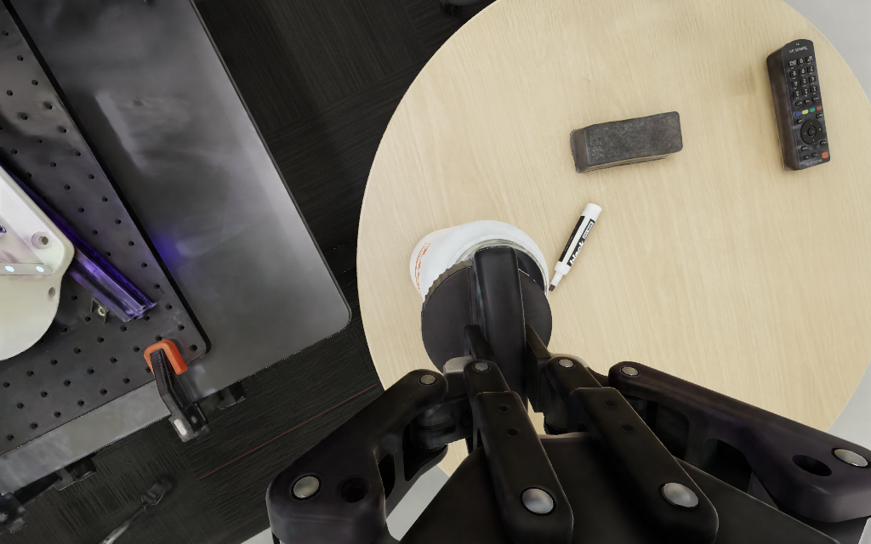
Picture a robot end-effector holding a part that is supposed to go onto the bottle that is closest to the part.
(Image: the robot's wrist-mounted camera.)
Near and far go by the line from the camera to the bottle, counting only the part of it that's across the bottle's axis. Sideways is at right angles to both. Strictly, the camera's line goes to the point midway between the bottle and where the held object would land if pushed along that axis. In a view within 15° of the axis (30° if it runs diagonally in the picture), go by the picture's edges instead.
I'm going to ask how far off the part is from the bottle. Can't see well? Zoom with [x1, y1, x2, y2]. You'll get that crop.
[300, 140, 550, 390]
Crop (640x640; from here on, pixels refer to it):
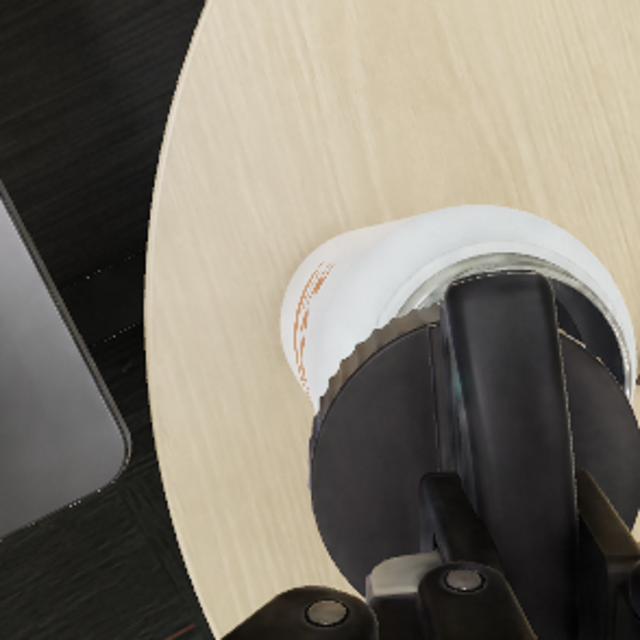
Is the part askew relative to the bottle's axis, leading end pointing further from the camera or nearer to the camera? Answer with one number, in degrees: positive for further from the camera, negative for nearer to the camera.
1
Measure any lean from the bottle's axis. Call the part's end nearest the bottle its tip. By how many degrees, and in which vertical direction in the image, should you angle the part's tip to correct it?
7° down
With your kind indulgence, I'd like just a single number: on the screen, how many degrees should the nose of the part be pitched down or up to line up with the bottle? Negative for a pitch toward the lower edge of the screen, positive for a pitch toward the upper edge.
-7°
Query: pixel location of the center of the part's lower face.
[461, 449]
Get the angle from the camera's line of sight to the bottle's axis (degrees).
19
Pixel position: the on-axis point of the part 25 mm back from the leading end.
[482, 487]
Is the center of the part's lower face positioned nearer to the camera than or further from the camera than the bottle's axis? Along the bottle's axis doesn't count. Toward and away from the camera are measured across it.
Nearer
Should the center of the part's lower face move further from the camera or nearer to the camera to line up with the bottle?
Further
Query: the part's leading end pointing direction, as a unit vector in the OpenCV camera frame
[-0.04, -0.18, 0.98]
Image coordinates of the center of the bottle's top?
[518, 385]
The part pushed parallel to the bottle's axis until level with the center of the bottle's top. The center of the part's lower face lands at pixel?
[445, 436]
